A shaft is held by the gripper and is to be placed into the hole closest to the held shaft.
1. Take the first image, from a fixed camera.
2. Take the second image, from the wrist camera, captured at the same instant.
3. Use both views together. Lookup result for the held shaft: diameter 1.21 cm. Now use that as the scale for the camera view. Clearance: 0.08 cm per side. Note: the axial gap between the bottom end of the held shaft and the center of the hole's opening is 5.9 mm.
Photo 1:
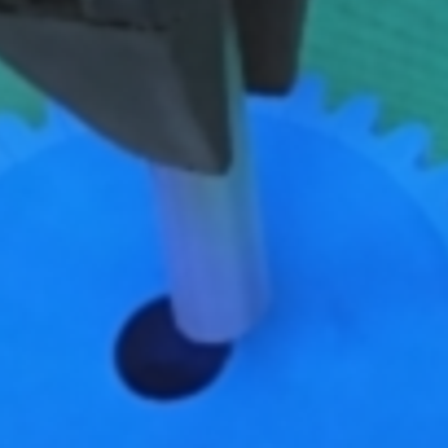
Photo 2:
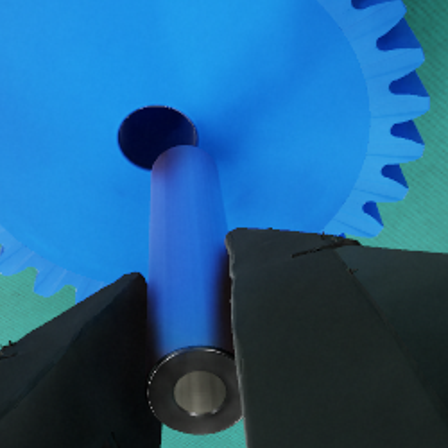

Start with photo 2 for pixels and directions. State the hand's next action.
Swing the shaft's tail end 11.1° farther from the camera, pivoting on its leading end. Shift the shaft 5 mm left and 3 mm closer to the camera. Then push it straight in.
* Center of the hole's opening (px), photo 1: (174, 344)
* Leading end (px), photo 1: (223, 305)
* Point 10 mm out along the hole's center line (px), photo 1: (172, 297)
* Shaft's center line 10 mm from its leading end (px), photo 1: (214, 245)
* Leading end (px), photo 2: (184, 175)
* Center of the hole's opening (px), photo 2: (157, 139)
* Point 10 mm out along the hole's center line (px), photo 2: (155, 172)
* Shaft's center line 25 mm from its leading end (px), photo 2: (190, 251)
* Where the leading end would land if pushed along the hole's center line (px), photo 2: (184, 155)
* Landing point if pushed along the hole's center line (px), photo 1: (223, 332)
